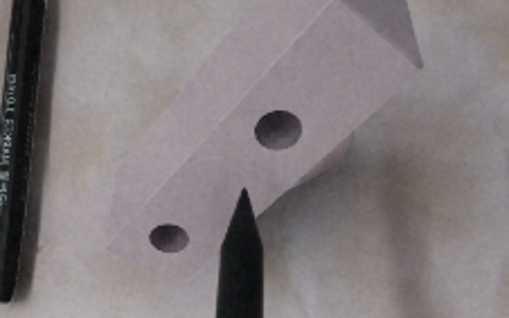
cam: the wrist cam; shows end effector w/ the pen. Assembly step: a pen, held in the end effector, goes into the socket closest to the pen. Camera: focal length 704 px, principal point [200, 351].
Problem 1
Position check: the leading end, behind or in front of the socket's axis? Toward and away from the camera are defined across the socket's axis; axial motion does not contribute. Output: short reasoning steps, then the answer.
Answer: Leading end at [244, 187], socket at [278, 130]
Gap along the axis ≈ 7.8 mm
Pushed straight in, it lands at [244, 161]
Its miss has a component of 28.9 px away from the viewer
Scale that way ≈ 4.26 px/mm
Offset = 28.9 / 4.26 = 6.8 mm
So: behind

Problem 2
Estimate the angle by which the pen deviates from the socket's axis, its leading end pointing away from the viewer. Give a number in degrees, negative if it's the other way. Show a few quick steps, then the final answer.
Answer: If it were straight, the pen would be seen about 41° from end-on
It's seen about 45° from end-on
Its rear end leans 45 - 41 = 4° away from the viewer, so its leading end points toward the viewer
So: -4

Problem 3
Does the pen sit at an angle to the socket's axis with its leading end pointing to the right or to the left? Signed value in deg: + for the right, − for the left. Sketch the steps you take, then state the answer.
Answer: Leading end at [244, 187]
20 mm back along its center line: [241, 270]
If it were straight, that would be at [244, 264]
The difference has a component of 3.3 px to the left
At about 5.7 px/mm, that's 3.3 / 5.7 = 0.6 mm
Its rear end leans asin(0.6 / 20) = 2° that way, so its leading end points to the right
So: +2

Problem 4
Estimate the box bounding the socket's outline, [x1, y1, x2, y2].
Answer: [254, 110, 302, 150]

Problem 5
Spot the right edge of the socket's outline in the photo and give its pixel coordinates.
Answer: [302, 129]

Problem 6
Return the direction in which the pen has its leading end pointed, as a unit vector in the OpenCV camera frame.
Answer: [0.06, -0.85, 0.53]

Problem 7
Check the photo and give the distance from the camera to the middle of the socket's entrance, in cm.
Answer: 14.0 cm
